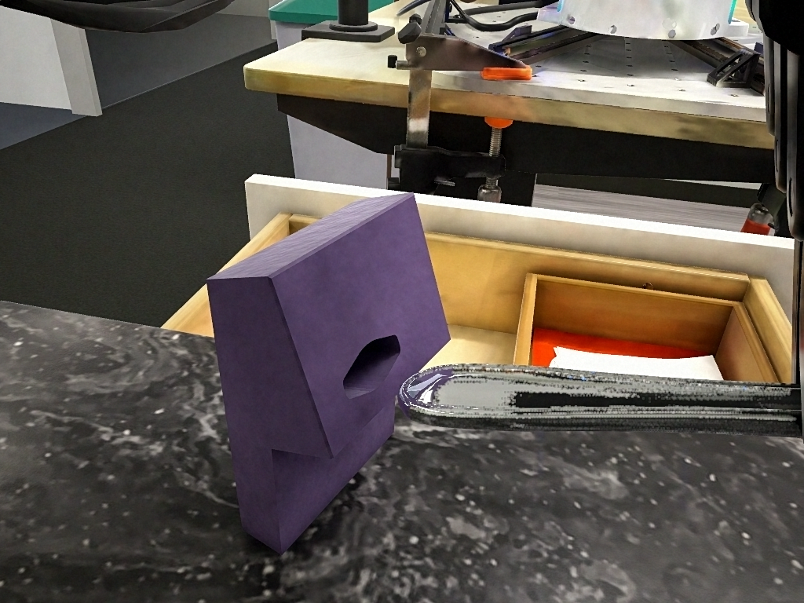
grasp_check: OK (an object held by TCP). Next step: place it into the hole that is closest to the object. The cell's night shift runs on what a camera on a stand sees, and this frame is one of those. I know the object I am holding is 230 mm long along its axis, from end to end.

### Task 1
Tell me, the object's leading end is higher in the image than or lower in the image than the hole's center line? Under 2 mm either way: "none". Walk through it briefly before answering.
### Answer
Leading end at (401,391), hole at (373,365)
Gap along the axis ≈ 6.9 mm
Pushed straight in, it lands at (376,389)
Its miss has a component of 23.4 px down in the image
Scale that way ≈ 4.42 px/mm
Offset = 23.4 / 4.42 = 5.3 mm
=> Lower

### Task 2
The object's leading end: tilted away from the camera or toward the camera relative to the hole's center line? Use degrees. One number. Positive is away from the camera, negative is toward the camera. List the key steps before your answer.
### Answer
If it were straight, the object would be seen about 55° from end-on
It's seen about 63° from end-on
Its rear end leans 63 - 55 = 8° away from the camera, so its leading end points toward the camera
=> -8

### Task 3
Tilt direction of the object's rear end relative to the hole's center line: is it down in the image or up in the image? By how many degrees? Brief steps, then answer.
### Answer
Leading end at (401,391)
50 mm back along its center line: (640,397)
If it were straight, that would be at (632,411)
The difference has a component of 13.2 px up in the image
At about 5.56 px/mm, that's 13.2 / 5.56 = 2.4 mm
Its rear end leans asin(2.4 / 50) = 3° that way, so its leading end points down in the image
=> Up, 3°

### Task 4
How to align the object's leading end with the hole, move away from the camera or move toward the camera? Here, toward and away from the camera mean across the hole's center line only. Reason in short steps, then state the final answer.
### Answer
Leading end at (401,391), hole at (373,365)
Gap along the axis ≈ 6.9 mm
Pushed straight in, it lands at (376,389)
Its miss has a component of 4.8 px away from the camera
Scale that way ≈ 2.67 px/mm
Offset = 4.8 / 2.67 = 1.8 mm
=> Toward
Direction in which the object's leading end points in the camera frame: [-0.89, 0.04, 0.45]
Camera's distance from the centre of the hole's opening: 14.4 cm
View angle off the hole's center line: 52°
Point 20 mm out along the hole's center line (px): (449,369)
